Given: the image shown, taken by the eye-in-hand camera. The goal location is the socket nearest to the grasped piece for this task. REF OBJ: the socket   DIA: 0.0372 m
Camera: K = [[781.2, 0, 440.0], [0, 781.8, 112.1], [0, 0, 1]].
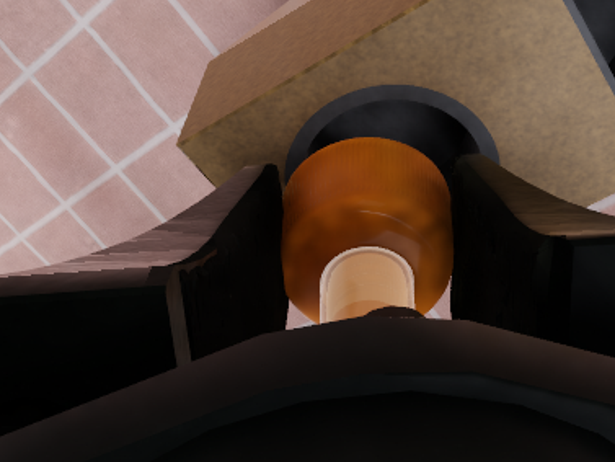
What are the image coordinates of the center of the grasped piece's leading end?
(367, 207)
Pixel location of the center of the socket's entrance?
(393, 179)
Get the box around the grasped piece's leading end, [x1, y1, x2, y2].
[283, 134, 450, 273]
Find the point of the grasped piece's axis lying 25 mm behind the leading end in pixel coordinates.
(366, 293)
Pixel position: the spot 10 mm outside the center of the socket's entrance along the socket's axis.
(395, 209)
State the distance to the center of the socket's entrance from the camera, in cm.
16.0 cm
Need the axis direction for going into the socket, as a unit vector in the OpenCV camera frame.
[-0.08, -0.50, 0.87]
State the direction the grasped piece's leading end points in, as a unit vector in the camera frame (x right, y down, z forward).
[-0.08, -0.46, 0.89]
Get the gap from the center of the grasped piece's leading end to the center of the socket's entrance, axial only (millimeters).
9.3 mm
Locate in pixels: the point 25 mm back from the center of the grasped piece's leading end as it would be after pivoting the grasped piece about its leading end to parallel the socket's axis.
(367, 298)
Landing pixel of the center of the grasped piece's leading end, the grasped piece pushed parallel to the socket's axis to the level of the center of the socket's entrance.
(367, 179)
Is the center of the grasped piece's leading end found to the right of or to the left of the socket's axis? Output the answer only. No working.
Left
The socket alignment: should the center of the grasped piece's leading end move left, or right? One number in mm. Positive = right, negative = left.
5.4
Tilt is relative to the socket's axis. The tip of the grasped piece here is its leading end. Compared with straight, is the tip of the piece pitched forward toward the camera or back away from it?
The tip is pitched back away from the camera.
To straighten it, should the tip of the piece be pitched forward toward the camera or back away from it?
The tip should be pitched forward toward the camera.
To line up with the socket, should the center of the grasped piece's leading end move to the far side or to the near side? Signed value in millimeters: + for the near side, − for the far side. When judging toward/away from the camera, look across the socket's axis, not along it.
-0.2
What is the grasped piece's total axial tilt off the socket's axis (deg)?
3 degrees
